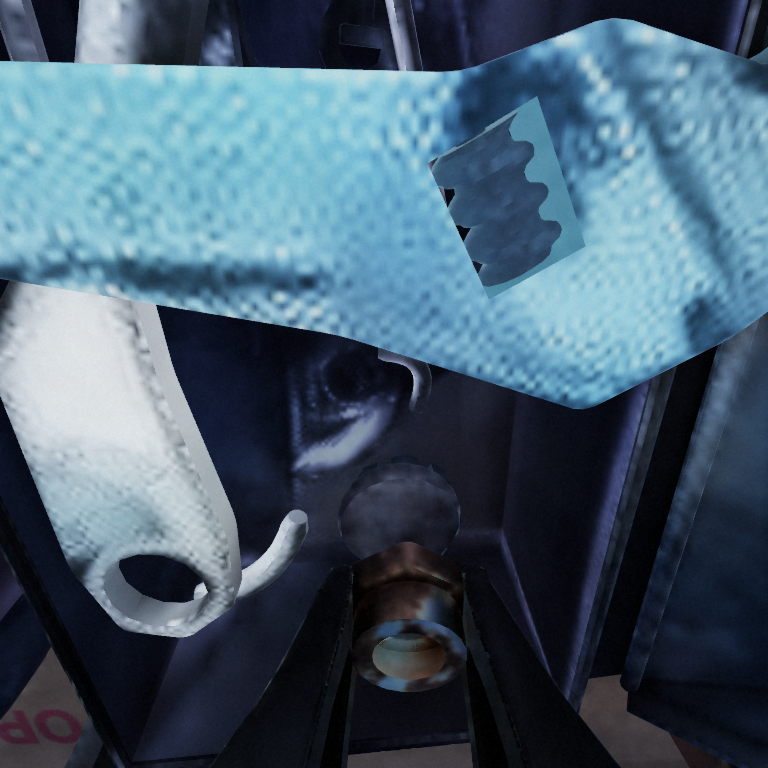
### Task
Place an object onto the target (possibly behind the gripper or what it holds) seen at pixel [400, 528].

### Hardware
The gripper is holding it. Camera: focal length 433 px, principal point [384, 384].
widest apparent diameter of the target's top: 119 px
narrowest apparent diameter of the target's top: 89 px
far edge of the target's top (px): [405, 571]
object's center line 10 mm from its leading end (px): [408, 627]
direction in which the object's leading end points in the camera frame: [0.02, -0.43, 0.90]
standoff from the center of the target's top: 15.2 mm
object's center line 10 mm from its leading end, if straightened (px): [411, 627]
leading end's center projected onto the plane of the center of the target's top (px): [400, 534]
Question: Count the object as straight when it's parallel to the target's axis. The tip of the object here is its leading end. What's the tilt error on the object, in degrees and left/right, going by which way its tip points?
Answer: 4.3° right
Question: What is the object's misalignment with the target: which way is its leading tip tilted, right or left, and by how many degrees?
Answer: Right, 4.3 degrees
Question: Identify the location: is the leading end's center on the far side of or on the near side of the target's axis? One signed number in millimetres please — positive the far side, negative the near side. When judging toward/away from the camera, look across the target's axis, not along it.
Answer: 2.0
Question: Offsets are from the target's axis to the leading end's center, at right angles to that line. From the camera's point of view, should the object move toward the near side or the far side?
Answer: Toward the near side.
